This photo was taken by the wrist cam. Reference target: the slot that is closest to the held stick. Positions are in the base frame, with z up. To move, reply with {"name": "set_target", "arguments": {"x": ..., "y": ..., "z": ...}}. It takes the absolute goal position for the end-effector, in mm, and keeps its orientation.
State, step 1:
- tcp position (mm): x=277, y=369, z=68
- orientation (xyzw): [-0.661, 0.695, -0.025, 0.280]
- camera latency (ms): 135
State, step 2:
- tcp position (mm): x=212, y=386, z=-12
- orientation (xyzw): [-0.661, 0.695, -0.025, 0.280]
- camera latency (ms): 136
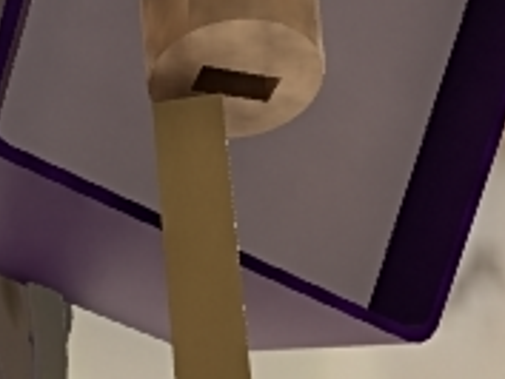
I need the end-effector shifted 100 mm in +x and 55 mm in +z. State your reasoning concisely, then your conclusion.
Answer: Now at x=212, y=386, z=-12
Move by x=100, y=0, z=55
x: 212 + 100 = 312
y: 386 + 0 = 386
z: -12 + 55 = 43
Answer: {"name": "set_target", "arguments": {"x": 312, "y": 386, "z": 43}}
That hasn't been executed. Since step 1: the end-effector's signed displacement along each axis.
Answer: x=-65, y=17, z=-80
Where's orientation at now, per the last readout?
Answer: [-0.661, 0.695, -0.025, 0.280]
